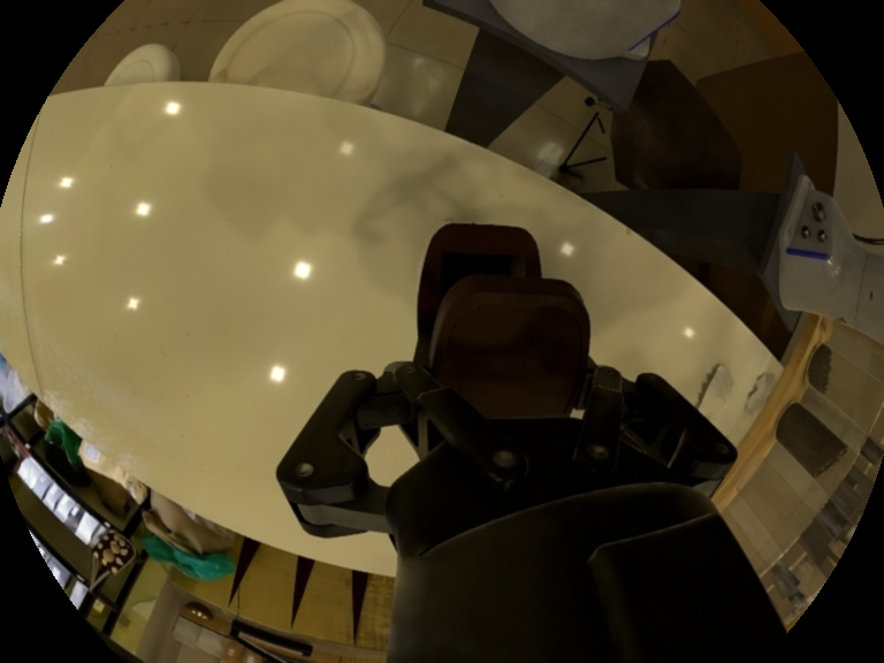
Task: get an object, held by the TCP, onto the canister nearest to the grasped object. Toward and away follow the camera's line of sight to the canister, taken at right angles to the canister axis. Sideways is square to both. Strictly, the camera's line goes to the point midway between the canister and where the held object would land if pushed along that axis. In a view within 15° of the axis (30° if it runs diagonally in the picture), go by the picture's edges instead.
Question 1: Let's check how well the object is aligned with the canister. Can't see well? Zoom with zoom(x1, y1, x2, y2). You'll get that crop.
zoom(270, 180, 650, 560)
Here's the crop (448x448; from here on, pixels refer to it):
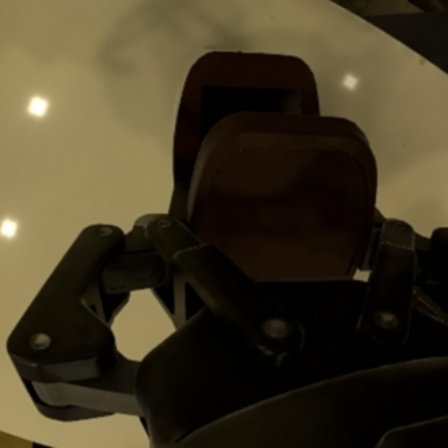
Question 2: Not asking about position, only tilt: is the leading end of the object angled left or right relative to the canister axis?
right
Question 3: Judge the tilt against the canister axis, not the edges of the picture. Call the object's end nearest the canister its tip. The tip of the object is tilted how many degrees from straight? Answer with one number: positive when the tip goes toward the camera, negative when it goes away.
+6°
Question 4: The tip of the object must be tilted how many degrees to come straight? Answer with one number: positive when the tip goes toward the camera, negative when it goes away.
-6°
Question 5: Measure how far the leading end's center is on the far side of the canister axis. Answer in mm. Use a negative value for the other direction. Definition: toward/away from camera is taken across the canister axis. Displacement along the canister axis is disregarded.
22.1
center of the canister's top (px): (248, 160)
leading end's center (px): (276, 231)
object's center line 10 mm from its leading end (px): (279, 248)
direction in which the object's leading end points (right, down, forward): [0.02, -0.50, 0.87]
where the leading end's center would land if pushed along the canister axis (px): (262, 205)
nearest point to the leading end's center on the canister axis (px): (261, 181)
